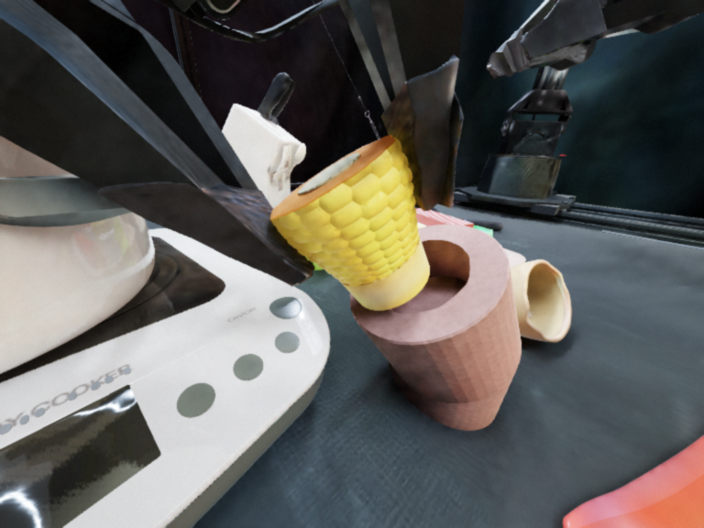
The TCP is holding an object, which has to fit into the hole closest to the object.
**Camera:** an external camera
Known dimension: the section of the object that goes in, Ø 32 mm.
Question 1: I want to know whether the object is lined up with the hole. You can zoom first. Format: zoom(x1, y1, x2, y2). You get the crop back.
zoom(260, 120, 520, 380)
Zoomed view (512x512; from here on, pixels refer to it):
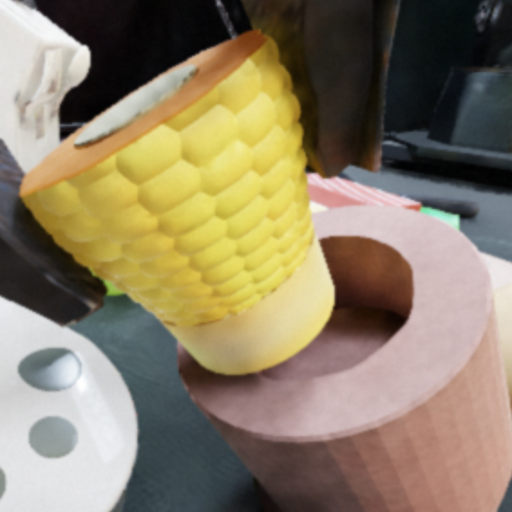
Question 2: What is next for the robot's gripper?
Swing the object's back end 5 deg towards the camera, pivoting on its leading end. Move the object 8.6 mm right and 0.8 mm away from the camera. Then push it straight in.
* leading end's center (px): [260, 316]
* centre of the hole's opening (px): [309, 300]
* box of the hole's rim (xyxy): [222, 235, 413, 380]
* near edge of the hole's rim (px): [351, 368]
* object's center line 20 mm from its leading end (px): [204, 223]
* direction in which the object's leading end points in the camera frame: [0.50, 0.74, 0.46]
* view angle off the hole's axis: 48 deg
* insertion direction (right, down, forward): [0.47, 0.70, 0.54]
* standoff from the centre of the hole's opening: 2.3 mm
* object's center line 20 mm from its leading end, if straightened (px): [208, 227]
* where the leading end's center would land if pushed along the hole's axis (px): [265, 325]
